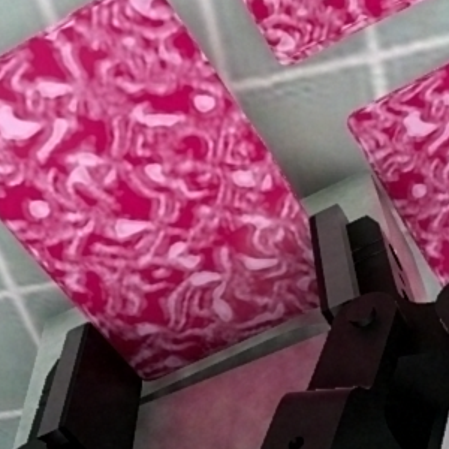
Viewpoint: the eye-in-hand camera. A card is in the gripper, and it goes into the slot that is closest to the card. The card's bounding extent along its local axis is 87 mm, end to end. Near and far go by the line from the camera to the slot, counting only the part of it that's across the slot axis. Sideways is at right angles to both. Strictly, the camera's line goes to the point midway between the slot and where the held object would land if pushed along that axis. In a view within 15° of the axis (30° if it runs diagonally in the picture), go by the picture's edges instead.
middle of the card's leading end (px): (248, 339)
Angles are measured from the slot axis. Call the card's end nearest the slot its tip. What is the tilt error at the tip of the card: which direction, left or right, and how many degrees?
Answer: Right, 2°
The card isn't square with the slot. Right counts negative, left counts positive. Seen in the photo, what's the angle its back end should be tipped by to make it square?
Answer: -2°
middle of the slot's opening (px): (209, 370)
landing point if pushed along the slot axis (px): (249, 340)
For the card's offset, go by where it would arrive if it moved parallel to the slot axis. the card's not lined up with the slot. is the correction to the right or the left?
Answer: to the left
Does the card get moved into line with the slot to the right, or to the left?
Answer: left
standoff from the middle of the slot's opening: 0 mm
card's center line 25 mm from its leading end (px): (194, 268)
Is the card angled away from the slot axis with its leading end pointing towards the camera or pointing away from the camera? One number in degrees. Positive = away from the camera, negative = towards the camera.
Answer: 2
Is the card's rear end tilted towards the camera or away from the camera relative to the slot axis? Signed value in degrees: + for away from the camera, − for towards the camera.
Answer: -2
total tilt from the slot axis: 3°
